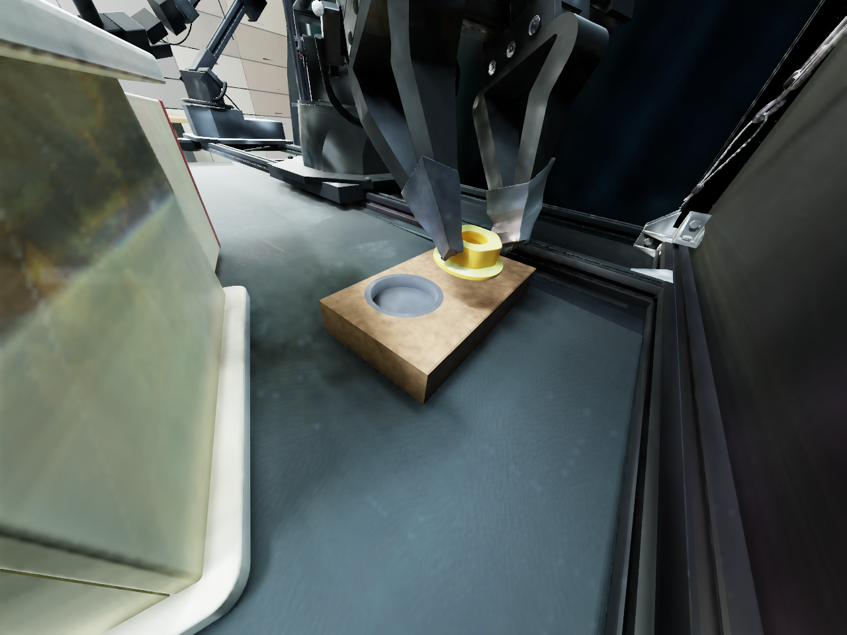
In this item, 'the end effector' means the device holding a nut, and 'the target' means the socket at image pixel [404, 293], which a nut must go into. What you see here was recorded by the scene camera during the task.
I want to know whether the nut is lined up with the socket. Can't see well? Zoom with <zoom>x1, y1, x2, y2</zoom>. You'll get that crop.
<zoom>320, 180, 590, 450</zoom>
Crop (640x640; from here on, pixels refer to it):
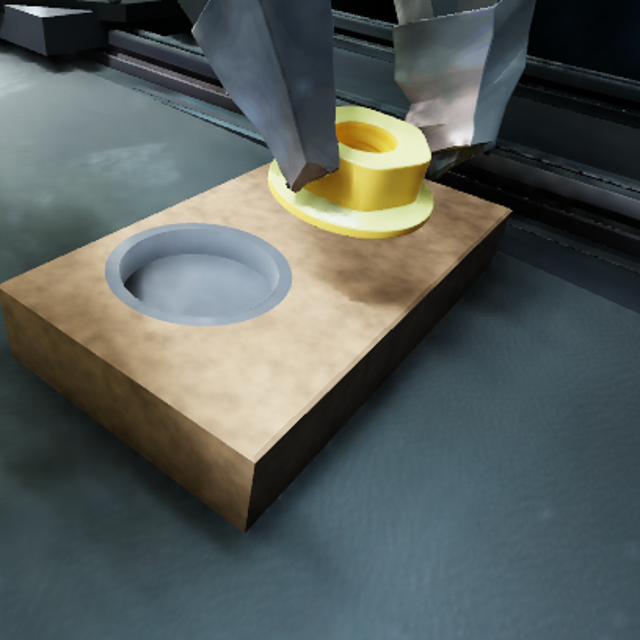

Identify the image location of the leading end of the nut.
[348, 192]

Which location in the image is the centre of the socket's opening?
[199, 268]

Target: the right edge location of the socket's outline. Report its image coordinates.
[278, 277]

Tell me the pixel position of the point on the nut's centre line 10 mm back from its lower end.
[361, 148]

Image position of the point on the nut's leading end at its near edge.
[351, 239]

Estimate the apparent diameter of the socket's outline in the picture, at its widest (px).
160 px

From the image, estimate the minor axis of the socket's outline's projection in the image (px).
87 px

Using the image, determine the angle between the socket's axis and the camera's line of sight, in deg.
57.1°

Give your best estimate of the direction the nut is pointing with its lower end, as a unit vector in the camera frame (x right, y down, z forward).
[-0.13, 0.72, 0.68]

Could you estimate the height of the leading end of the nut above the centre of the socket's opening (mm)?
25 mm

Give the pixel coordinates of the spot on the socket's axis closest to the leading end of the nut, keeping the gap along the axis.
[203, 170]

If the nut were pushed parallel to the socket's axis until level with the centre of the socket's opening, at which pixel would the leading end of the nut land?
[328, 289]

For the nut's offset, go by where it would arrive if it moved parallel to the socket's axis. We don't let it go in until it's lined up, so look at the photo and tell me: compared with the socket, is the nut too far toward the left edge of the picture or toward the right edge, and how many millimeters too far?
Toward the right edge, 31 mm

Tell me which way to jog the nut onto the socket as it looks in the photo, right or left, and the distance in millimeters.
Left, 31 millimeters

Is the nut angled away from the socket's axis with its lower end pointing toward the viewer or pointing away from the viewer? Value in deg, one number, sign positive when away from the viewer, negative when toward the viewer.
4.7

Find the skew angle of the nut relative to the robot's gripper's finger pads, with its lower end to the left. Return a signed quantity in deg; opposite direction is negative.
0.3

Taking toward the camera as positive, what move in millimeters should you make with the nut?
-3 mm

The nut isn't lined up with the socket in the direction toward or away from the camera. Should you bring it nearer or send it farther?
Farther

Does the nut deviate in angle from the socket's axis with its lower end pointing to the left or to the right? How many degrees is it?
Left, 3.1°
